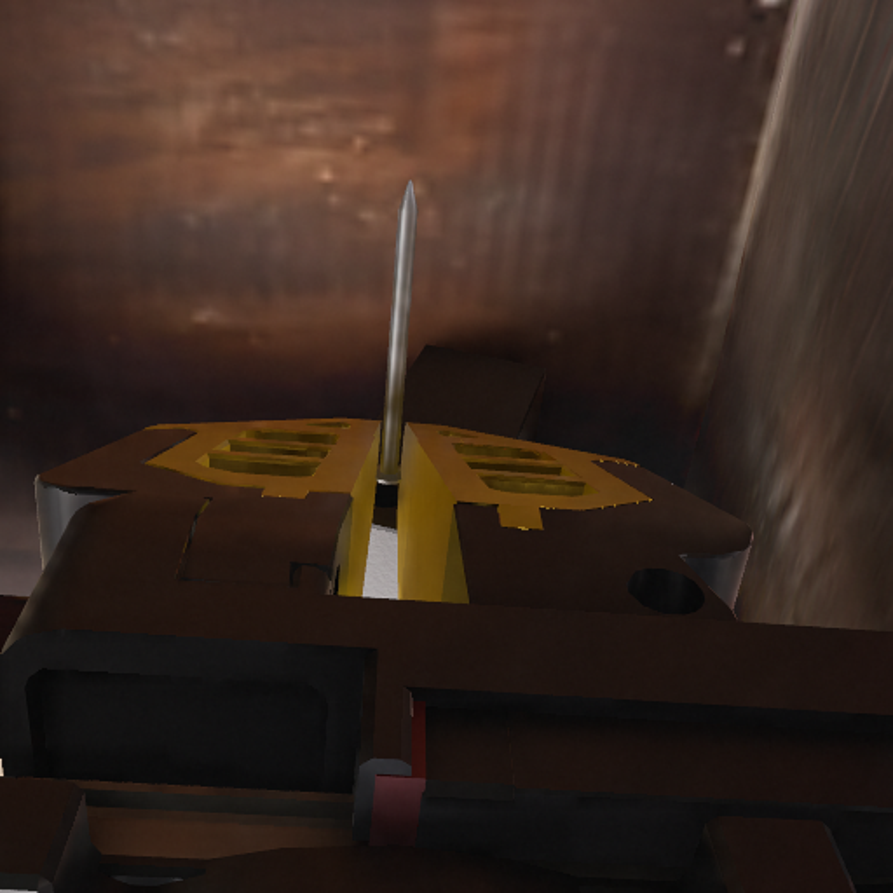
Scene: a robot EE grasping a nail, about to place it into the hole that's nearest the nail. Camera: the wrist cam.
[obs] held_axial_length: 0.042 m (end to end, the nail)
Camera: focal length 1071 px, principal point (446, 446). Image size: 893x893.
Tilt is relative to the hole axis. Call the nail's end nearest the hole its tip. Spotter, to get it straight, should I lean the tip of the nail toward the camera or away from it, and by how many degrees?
Away from the camera, 6°
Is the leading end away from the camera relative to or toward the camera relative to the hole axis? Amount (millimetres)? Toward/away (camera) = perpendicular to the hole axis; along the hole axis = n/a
toward, 6 mm
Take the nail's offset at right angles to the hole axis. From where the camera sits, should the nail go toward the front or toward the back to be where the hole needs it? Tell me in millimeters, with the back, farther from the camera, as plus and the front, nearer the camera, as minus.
+6 mm
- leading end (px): (388, 475)
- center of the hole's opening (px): (383, 495)
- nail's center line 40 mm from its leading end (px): (409, 196)
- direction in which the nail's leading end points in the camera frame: [-0.09, 0.89, 0.45]
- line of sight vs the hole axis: 55°
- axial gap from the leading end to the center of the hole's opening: 8 mm
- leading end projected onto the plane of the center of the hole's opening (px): (385, 518)
